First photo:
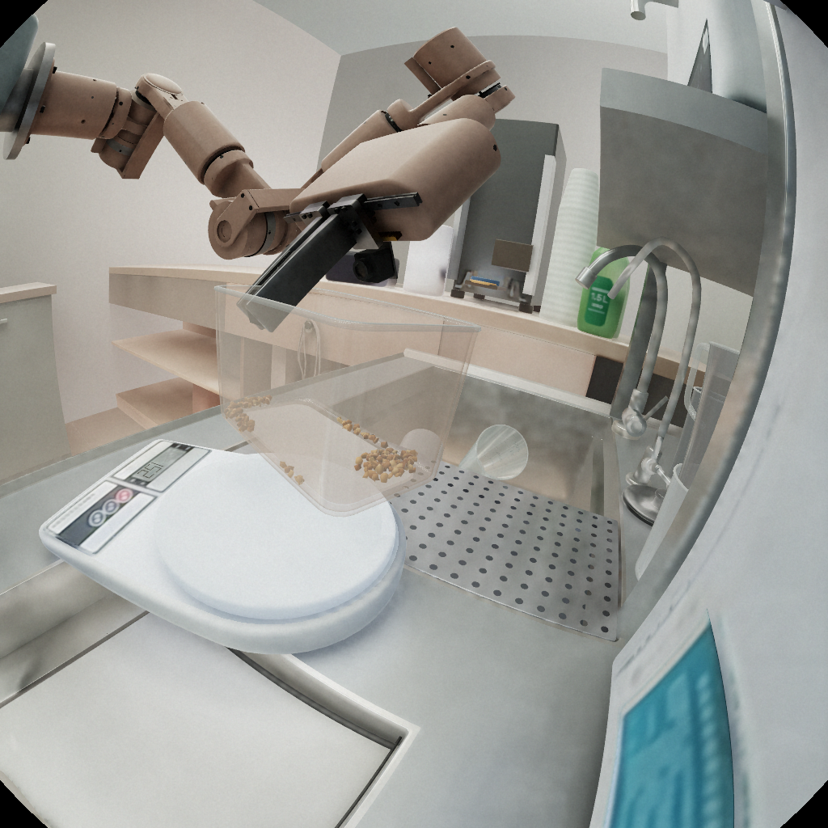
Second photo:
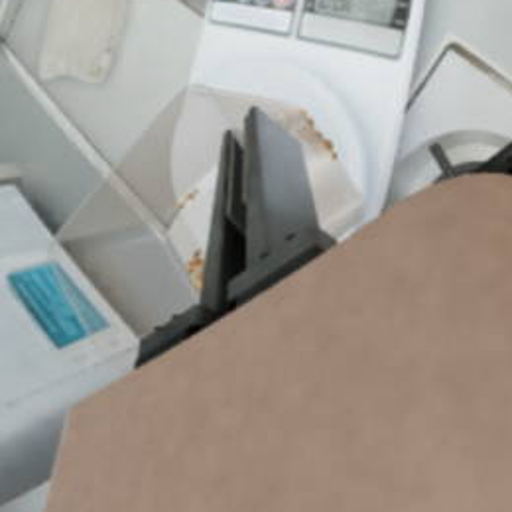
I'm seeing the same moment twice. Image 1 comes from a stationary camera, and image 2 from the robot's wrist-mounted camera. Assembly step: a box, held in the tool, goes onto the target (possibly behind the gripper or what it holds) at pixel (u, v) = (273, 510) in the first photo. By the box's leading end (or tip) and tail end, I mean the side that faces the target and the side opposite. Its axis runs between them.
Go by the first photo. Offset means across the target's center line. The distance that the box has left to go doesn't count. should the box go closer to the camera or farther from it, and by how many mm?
closer to the camera, 15 mm
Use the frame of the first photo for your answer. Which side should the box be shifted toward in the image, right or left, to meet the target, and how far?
Left, 24 mm
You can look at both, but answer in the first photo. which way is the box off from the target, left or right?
right
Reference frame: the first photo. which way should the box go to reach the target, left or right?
left
